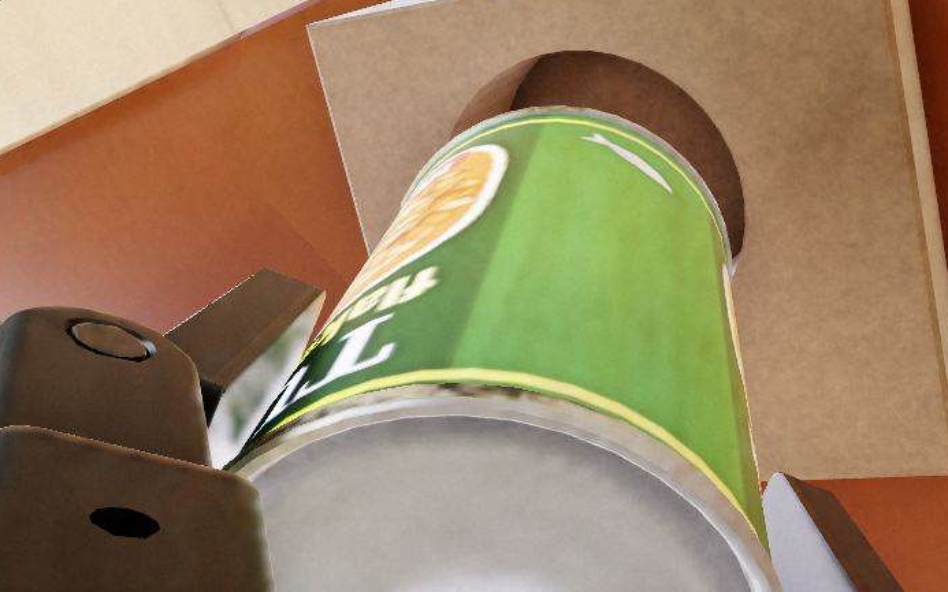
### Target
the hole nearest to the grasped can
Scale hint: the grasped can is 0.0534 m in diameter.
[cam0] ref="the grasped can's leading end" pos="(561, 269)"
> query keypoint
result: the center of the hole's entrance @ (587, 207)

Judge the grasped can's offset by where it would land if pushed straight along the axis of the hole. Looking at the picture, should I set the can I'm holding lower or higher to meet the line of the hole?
higher

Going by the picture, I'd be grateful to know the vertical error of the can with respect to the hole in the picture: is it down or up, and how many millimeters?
Down, 4.6 mm

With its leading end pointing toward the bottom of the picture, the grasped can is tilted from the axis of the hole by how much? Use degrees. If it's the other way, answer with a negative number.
-1

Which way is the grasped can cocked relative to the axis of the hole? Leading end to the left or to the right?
Left

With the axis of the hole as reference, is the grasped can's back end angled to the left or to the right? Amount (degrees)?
Right, 15°

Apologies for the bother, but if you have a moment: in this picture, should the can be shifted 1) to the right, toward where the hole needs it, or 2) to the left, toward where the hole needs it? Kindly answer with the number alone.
2
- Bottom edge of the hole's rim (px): (589, 352)
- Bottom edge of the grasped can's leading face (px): (564, 419)
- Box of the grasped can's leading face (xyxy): [392, 105, 730, 418]
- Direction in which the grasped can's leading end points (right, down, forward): [0.02, -0.30, 0.95]
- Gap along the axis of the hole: 16.8 mm
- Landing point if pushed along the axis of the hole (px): (594, 233)
